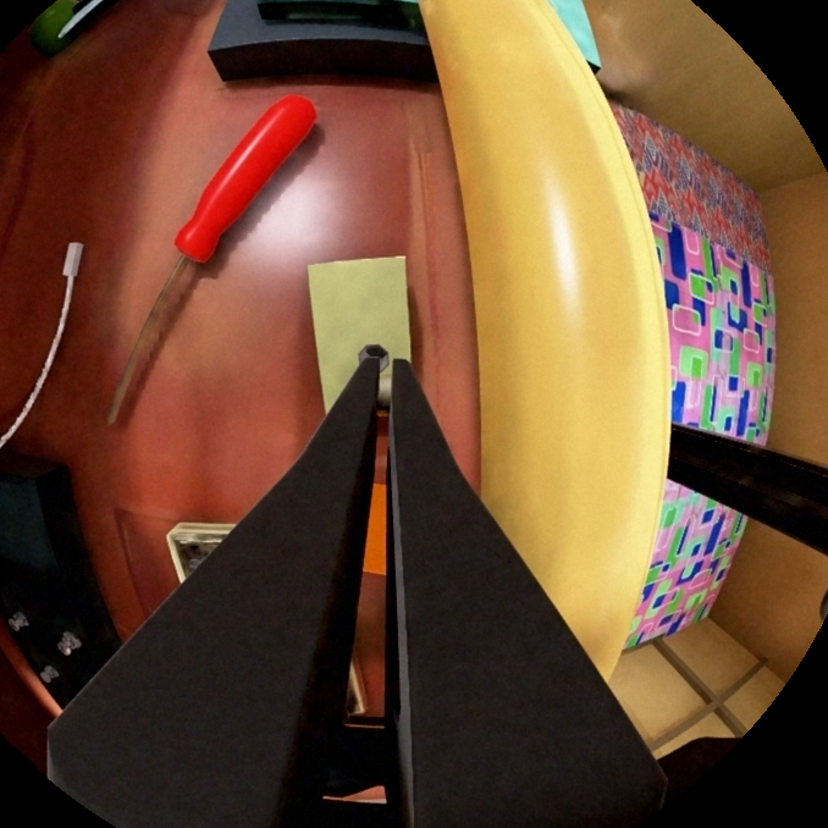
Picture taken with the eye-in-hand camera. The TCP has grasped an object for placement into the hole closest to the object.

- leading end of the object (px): (386, 386)
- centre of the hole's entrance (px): (373, 359)
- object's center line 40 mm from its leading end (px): (383, 405)
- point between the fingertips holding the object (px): (385, 377)
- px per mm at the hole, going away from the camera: 2.7
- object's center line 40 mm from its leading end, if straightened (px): (375, 463)
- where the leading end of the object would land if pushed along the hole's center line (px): (389, 366)

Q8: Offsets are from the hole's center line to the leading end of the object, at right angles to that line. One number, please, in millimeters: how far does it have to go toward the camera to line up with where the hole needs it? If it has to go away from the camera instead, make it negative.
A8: +1 mm

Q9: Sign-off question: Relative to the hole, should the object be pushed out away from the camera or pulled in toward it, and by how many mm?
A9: In toward the camera, 1 mm

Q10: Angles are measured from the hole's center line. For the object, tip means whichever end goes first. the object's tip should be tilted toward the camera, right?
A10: yes
